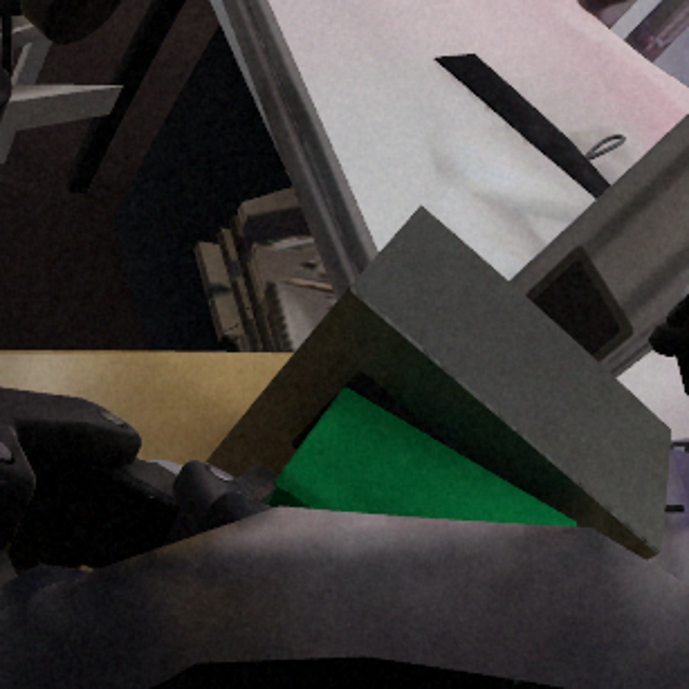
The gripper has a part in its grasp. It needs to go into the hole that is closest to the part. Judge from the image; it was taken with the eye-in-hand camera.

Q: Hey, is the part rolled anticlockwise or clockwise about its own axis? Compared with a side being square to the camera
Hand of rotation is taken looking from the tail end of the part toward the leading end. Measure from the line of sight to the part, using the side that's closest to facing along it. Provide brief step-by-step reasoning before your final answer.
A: Across its leading end, its midline runs from (320, 430) to (544, 560)
Square to the camera, that would run from (315, 442) to (552, 550)
So it's rolled about 8° clockwise
So: Clockwise

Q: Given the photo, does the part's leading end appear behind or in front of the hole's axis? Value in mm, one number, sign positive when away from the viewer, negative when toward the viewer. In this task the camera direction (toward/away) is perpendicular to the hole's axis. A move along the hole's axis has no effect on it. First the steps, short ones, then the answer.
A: Leading end at (433, 497), hole at (425, 492)
Gap along the axis ≈ 2.5 mm
Pushed straight in, it lands at (436, 490)
Its miss has a component of 6.4 px toward the viewer
Scale that way ≈ 2.96 px/mm
Offset = 6.4 / 2.96 = 2.2 mm
So: -2.2

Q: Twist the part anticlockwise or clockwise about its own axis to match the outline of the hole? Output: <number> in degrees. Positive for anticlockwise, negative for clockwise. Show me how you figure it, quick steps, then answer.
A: Across its leading end, its midline runs from (320, 430) to (544, 560)
Matched to the hole, that would run from (333, 413) to (527, 574)
So it's rolled about 12° anticlockwise
So: -12

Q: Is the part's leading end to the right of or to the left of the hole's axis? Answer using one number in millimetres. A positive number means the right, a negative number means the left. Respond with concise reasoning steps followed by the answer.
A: Leading end at (433, 497), hole at (425, 492)
Gap along the axis ≈ 2.5 mm
Pushed straight in, it lands at (436, 490)
Its miss has a component of 9.4 px to the right
Scale that way ≈ 4.12 px/mm
Offset = 9.4 / 4.12 = 2.3 mm
So: 2.3

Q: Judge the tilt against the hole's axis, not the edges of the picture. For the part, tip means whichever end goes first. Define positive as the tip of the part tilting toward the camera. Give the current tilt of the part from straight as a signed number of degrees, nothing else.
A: -3

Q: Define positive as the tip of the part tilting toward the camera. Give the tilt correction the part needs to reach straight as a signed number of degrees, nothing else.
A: 3
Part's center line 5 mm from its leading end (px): (427, 510)
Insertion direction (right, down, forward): [0.30, -0.52, 0.80]
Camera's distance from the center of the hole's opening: 19.5 cm
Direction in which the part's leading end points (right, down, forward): [0.29, -0.49, 0.82]
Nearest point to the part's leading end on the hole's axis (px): (422, 499)
